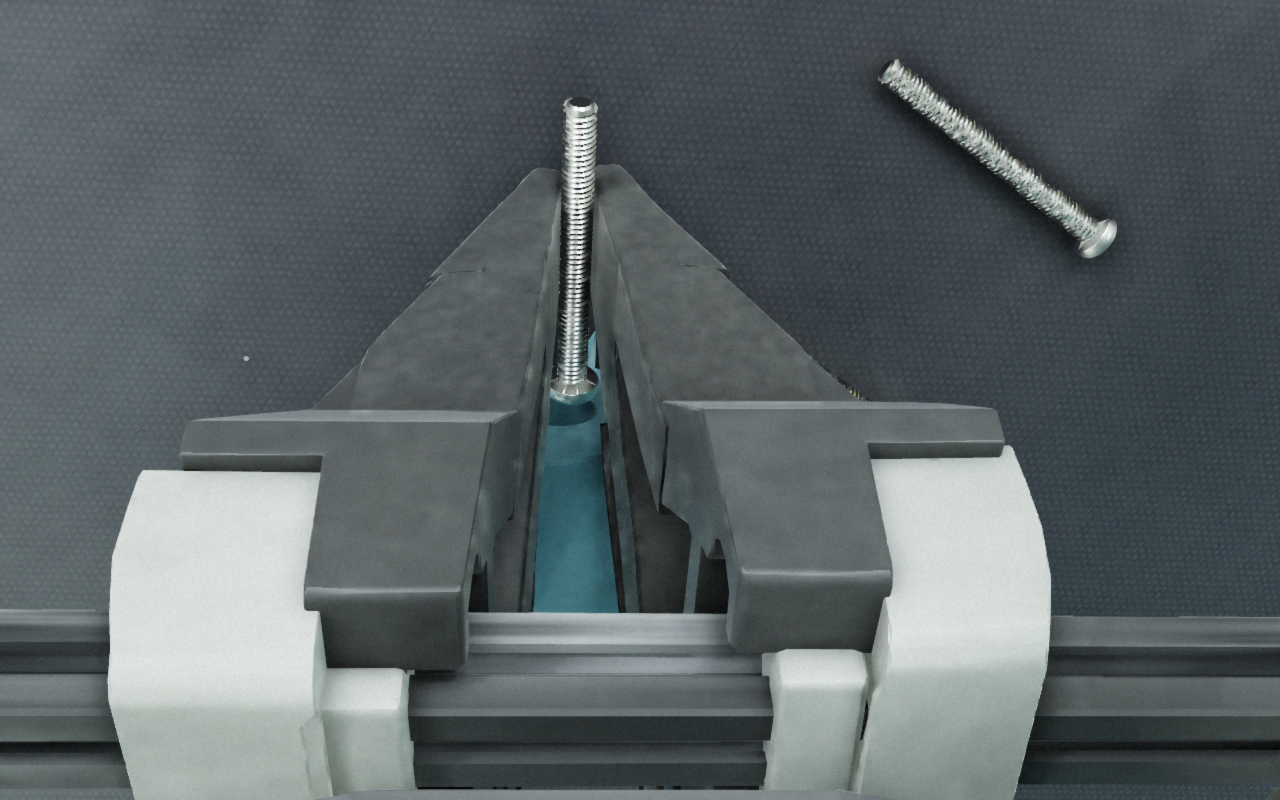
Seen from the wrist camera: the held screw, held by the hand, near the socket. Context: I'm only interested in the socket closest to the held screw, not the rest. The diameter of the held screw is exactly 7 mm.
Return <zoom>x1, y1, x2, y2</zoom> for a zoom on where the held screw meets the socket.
<zoom>360, 110, 740, 490</zoom>
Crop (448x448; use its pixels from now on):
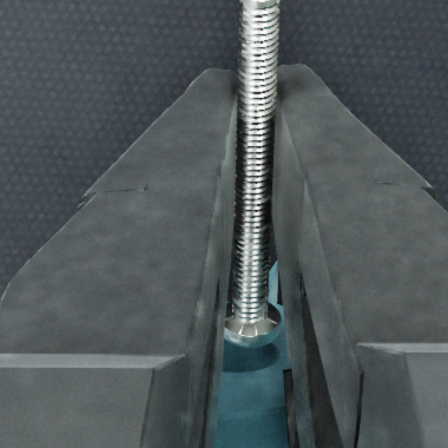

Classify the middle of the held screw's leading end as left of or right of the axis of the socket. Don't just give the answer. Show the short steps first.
Leading end at (249, 335), socket at (234, 353)
Gap along the axis ≈ 2.4 mm
Pushed straight in, it lands at (248, 354)
Its miss has a component of 13.7 px right
Scale that way ≈ 8.96 px/mm
Offset = 13.7 / 8.96 = 1.5 mm
=> Right

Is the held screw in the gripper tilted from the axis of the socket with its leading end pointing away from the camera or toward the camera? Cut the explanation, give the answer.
Away

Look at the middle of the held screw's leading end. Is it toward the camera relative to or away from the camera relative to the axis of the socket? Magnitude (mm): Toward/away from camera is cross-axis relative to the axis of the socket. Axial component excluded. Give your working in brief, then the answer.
Leading end at (249, 335), socket at (234, 353)
Gap along the axis ≈ 2.4 mm
Pushed straight in, it lands at (248, 354)
Its miss has a component of 1.2 px toward the camera
Scale that way ≈ 3.79 px/mm
Offset = 1.2 / 3.79 = 0.3 mm
=> 0.3 mm toward

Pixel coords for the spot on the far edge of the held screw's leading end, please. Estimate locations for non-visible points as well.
(249, 316)

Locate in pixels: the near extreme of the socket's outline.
(234, 372)

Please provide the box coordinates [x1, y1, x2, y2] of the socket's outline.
[189, 334, 280, 372]

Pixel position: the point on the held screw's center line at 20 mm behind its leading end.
(253, 185)

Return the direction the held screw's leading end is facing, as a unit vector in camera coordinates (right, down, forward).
[-0.05, 0.78, 0.63]

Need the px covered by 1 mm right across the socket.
9.0
